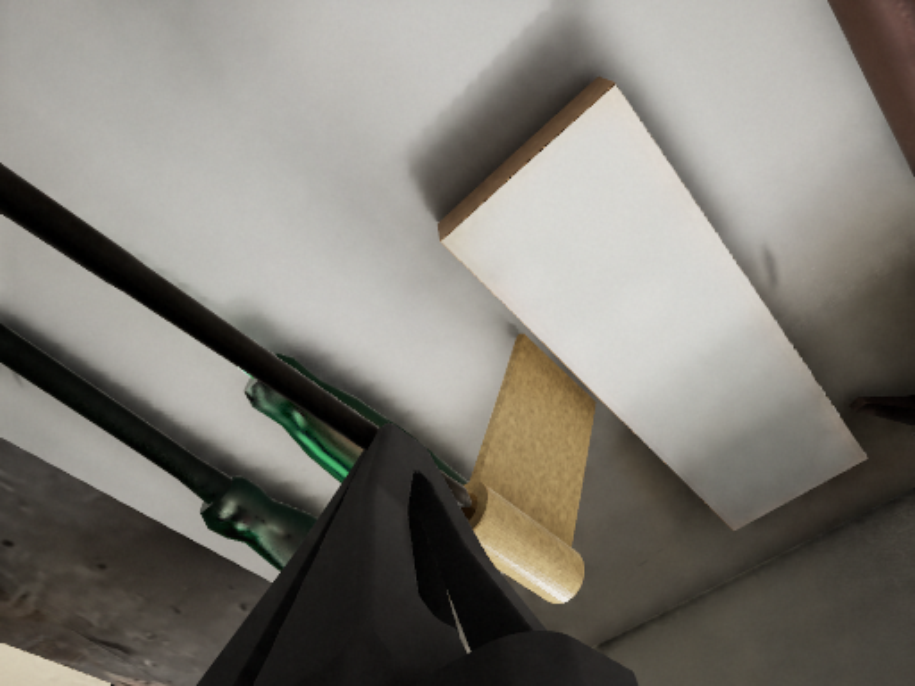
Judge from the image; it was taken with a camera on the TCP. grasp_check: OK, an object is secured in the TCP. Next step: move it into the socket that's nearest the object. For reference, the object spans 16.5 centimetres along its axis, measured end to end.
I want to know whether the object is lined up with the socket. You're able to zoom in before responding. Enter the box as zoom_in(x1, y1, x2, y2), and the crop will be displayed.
zoom_in(380, 420, 560, 600)
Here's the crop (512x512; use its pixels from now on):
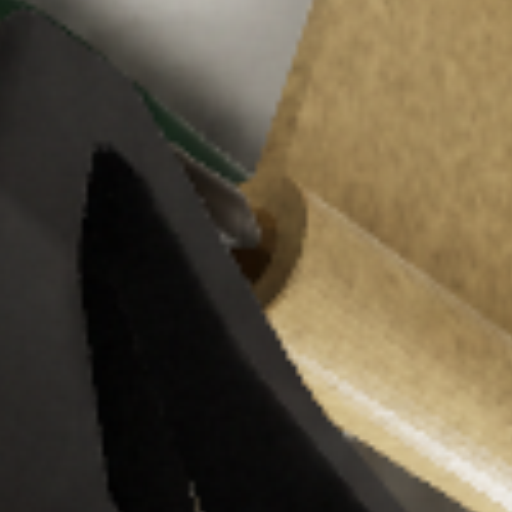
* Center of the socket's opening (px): (241, 253)
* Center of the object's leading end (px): (253, 239)
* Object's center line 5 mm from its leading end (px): (220, 217)
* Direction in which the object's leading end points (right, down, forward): [0.64, 0.58, 0.51]
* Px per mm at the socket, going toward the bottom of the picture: 10.3
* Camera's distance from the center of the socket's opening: 16.0 cm
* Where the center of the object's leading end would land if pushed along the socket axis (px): (263, 246)

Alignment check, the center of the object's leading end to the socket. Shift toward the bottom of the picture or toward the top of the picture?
Down

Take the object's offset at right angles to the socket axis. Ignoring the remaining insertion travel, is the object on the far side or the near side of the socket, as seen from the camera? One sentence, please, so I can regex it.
It is on the near side.

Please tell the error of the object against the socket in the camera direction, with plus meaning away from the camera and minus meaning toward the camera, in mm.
-2.4 mm
